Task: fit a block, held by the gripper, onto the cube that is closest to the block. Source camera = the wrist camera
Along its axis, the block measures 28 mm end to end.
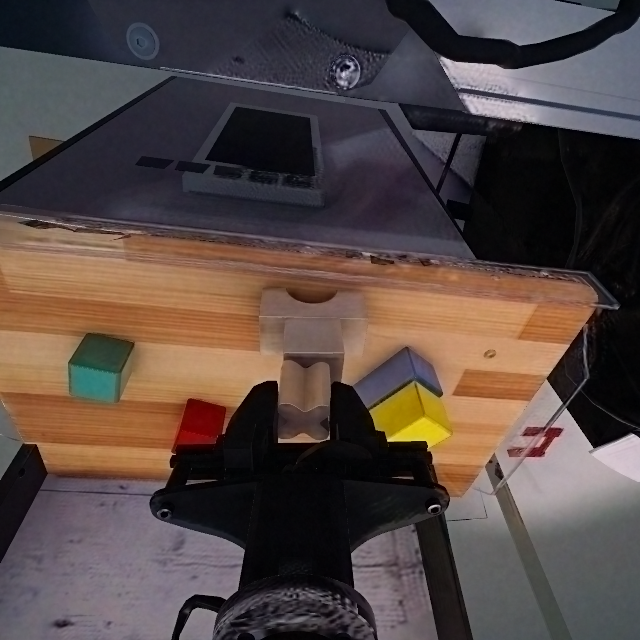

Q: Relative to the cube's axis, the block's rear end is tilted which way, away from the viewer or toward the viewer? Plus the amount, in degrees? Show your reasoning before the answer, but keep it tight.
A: If it were straight, the block would be seen about 47° from end-on
It's seen about 44° from end-on
Its rear end leans 47 - 44 = 3° toward the viewer, so its leading end points away from the viewer
So: toward, 3°
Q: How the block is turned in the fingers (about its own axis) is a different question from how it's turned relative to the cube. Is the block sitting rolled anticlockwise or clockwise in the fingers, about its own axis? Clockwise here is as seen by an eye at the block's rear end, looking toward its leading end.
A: clockwise
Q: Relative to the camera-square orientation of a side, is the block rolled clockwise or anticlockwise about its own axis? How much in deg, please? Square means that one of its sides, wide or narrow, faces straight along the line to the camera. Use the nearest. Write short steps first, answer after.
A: Across its leading end, its midline runs from (280, 377) to (328, 379)
Square to the camera, that would run from (280, 378) to (328, 378)
So it's rolled about 2° clockwise
So: clockwise, 2°
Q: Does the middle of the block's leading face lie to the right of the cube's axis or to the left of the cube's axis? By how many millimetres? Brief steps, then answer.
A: Leading end at (304, 378), cube at (313, 374)
Gap along the axis ≈ 3.3 mm
Pushed straight on, it lands at (304, 373)
Its miss has a component of 8.7 px to the left
Scale that way ≈ 1.97 px/mm
Offset = 8.7 / 1.97 = 4.4 mm
So: left, 4.4 mm
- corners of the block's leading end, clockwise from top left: (281, 359), (330, 361), (326, 396), (280, 394)
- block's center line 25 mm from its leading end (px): (304, 417)
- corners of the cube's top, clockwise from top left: (282, 352), (345, 353), (340, 393), (283, 393)
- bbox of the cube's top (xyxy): [282, 352, 345, 393]
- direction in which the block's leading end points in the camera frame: [-0.02, -0.59, 0.81]
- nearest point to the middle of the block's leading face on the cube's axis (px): (313, 378)
